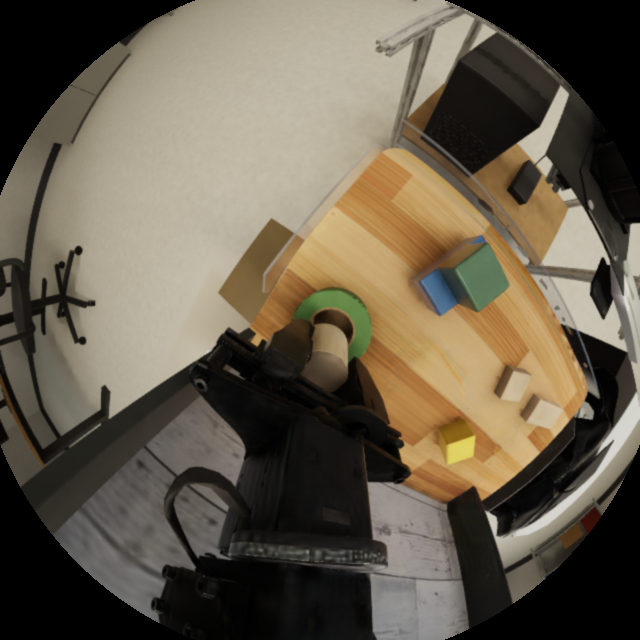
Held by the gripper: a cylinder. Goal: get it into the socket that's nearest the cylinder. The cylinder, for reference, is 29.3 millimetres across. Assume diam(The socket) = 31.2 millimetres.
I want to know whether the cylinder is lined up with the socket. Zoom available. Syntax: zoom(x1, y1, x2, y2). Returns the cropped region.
zoom(270, 280, 380, 390)
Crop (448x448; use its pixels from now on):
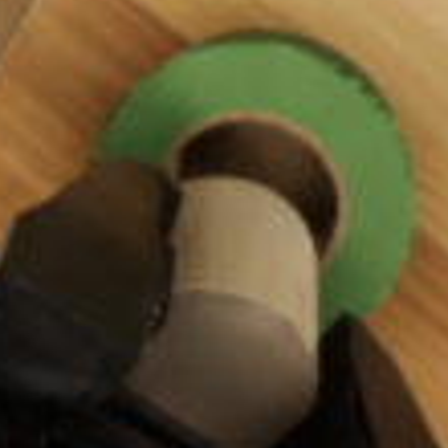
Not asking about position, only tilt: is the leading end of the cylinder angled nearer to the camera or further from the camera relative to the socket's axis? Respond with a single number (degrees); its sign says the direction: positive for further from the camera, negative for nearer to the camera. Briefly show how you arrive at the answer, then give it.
Leading end at (221, 260)
30 mm back along its center line: (205, 380)
If it were straight, that would be at (190, 335)
The difference has a component of 39.4 px further from the camera
At about 6.95 px/mm, that's 39.4 / 6.95 = 5.7 mm
Its rear end leans asin(5.7 / 30) = 11° that way, so its leading end points nearer to the camera
=> -11
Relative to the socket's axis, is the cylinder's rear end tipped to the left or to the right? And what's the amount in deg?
Right, 7 deg
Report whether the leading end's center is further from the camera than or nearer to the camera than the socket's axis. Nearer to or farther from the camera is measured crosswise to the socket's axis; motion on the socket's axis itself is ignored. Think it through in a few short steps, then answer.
Leading end at (221, 260), socket at (247, 208)
Gap along the axis ≈ 18.0 mm
Pushed straight in, it lands at (234, 226)
Its miss has a component of 22.0 px further from the camera
Scale that way ≈ 5.51 px/mm
Offset = 22.0 / 5.51 = 4.0 mm
=> Further
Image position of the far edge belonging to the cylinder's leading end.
(191, 330)
